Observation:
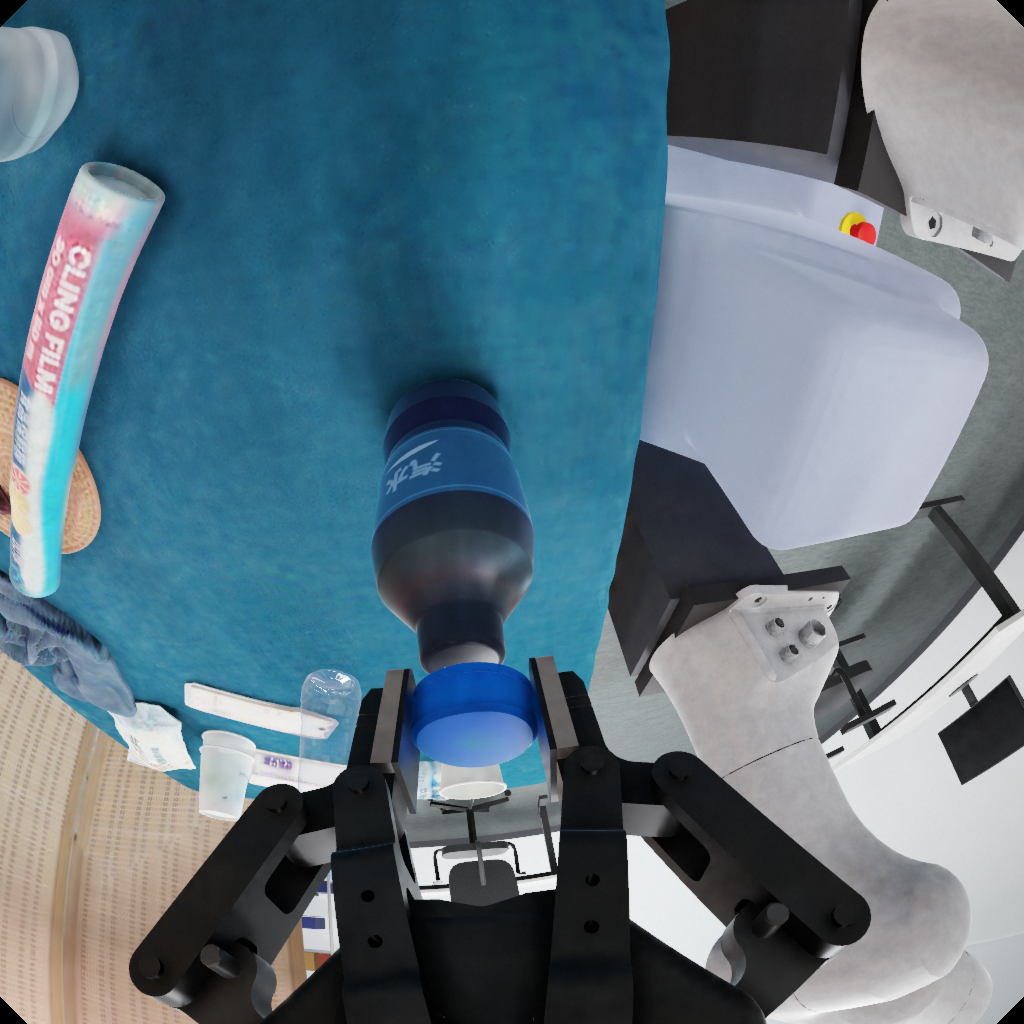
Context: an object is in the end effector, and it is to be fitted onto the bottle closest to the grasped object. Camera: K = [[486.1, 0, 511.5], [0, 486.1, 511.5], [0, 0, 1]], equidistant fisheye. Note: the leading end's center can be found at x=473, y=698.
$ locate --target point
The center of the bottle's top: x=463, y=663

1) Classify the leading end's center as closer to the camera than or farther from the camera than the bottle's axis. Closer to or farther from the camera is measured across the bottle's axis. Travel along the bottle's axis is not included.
Closer

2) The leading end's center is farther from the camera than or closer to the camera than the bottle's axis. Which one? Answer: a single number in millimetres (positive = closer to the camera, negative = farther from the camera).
+8.5

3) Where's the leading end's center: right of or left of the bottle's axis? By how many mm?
1.8 mm right

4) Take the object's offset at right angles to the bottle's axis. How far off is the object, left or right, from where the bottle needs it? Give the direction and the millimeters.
1.8 mm right

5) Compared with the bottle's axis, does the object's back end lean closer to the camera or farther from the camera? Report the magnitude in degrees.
11 degrees closer

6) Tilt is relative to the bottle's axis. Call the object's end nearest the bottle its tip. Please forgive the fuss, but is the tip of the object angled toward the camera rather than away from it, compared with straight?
No

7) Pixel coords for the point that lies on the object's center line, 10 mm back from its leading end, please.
x=475, y=726

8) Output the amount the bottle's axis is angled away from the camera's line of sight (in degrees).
60

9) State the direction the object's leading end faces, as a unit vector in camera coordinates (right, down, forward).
[-0.11, -0.52, 0.85]

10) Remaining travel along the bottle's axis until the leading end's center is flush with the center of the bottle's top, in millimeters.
16.8 mm

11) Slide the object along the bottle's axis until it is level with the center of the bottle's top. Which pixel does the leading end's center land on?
x=467, y=649

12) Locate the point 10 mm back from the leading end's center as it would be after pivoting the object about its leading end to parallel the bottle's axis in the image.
x=477, y=729
